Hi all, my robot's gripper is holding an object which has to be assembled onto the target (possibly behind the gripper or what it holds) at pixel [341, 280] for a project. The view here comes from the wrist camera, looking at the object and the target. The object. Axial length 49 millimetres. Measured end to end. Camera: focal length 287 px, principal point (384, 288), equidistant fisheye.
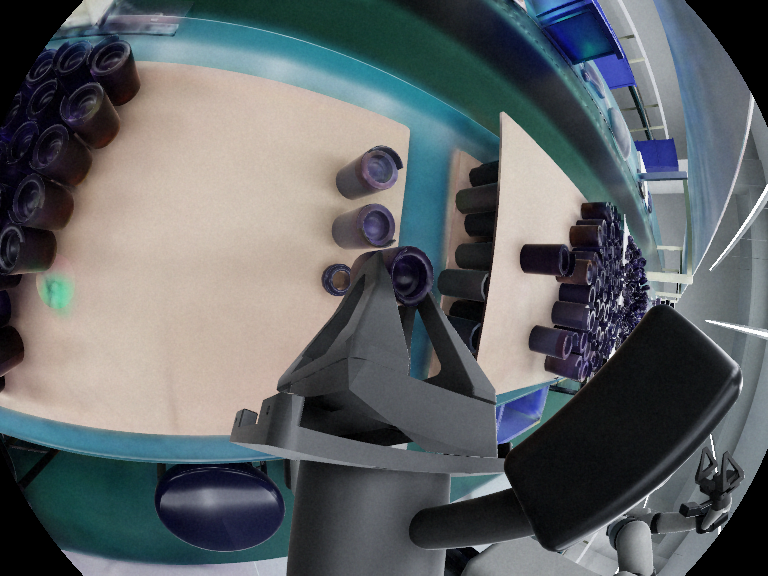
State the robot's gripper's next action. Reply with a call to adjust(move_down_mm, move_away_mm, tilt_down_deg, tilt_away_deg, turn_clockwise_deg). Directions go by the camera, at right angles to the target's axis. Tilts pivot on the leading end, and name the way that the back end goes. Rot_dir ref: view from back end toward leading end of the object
adjust(5.8, -1.8, 2, 5, 0)
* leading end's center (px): (372, 276)
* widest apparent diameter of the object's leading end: 49 px
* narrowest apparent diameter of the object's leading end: 44 px
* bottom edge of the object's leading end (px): (369, 300)
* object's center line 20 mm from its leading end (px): (387, 276)
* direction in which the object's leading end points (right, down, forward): [-0.47, -0.04, 0.88]
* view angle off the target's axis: 24°
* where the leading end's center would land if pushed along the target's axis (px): (344, 273)
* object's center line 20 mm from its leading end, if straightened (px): (389, 277)
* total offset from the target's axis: 6.1 mm
